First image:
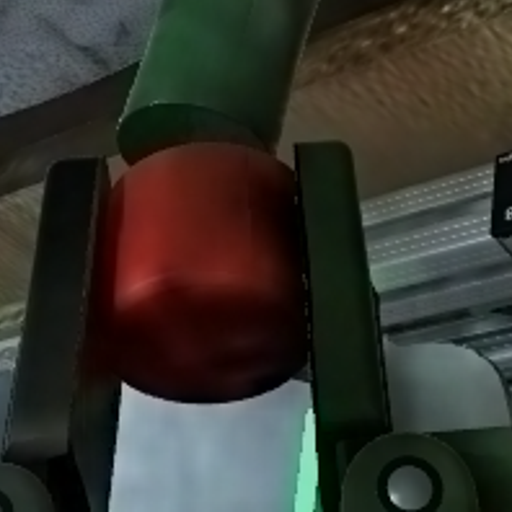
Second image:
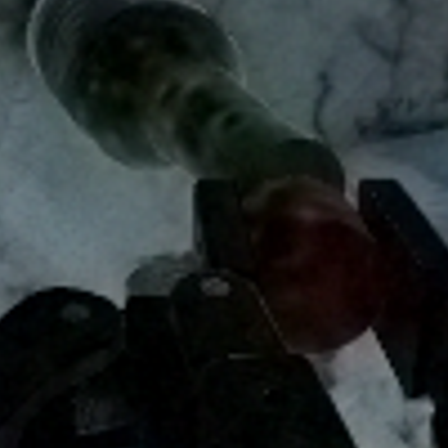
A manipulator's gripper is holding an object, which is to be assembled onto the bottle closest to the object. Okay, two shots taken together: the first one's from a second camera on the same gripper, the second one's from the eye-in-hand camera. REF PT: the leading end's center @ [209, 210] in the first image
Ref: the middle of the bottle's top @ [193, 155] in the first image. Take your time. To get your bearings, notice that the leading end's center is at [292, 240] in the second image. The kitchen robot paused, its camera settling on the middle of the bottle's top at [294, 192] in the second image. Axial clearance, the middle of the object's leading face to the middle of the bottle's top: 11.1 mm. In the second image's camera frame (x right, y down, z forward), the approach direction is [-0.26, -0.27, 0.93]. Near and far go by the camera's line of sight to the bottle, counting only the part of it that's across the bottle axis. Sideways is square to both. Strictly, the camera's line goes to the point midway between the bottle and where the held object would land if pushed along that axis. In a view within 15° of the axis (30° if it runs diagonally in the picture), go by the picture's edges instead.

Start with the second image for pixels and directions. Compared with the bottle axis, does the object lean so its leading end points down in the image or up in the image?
Up
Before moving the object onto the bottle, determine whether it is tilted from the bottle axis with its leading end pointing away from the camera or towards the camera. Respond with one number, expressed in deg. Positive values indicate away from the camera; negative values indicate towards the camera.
8
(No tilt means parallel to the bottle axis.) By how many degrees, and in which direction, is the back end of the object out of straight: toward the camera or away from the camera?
8°, toward the camera
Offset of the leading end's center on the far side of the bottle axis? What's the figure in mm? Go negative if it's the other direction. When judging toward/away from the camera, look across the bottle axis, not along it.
-1
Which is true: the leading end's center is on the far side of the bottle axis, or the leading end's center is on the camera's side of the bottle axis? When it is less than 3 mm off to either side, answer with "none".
none
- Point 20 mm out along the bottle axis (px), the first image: [153, 291]
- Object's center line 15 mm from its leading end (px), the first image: [209, 320]
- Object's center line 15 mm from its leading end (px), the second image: [308, 281]
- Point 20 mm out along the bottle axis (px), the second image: [343, 230]
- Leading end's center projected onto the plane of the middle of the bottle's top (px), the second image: [268, 218]
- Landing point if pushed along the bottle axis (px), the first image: [229, 137]
